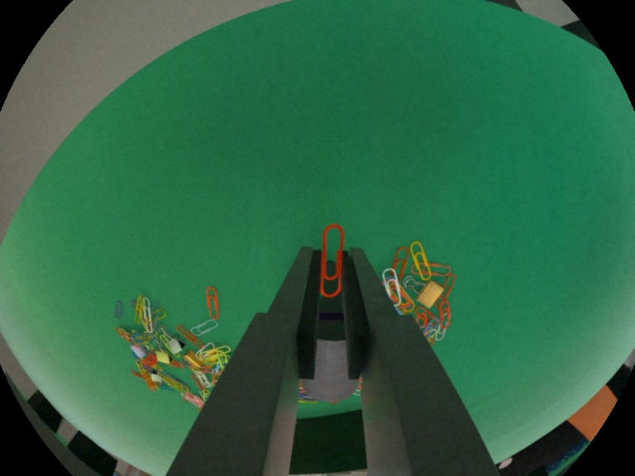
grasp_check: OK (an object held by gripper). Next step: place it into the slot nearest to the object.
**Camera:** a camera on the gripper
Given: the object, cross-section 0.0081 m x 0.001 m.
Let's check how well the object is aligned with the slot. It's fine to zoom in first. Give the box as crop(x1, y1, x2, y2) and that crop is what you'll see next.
crop(270, 230, 390, 350)
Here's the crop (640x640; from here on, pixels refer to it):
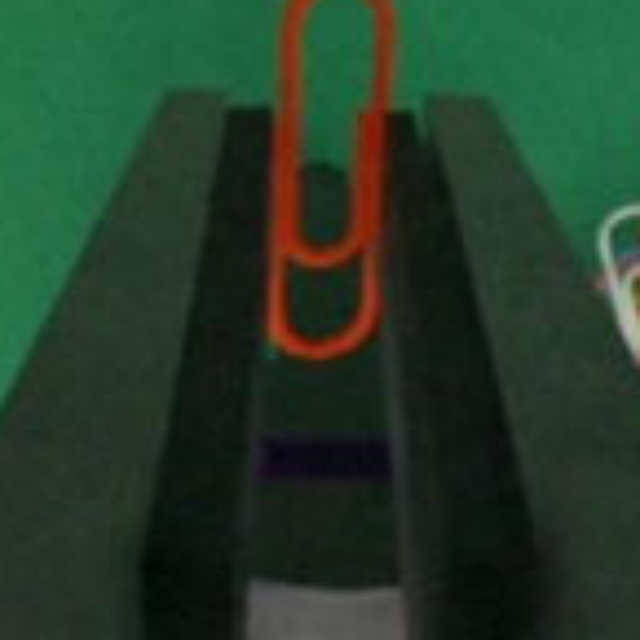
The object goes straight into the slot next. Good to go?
No. Roll the object 13.4° clockwise, as seen from its rear end. Move the object 1.6 mm to the right. Then push it straight in.
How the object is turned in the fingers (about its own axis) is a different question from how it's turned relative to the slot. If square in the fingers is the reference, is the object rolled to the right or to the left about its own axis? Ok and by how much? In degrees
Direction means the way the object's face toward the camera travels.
Right, 14.5°
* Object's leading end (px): (320, 357)
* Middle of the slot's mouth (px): (338, 459)
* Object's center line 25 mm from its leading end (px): (330, 11)
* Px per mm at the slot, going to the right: 13.8
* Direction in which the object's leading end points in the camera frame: [0.00, 0.95, 0.31]
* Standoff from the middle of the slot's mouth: 8.7 mm
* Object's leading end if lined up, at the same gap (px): (343, 359)
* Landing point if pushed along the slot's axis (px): (316, 456)
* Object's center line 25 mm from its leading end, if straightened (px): (331, 11)
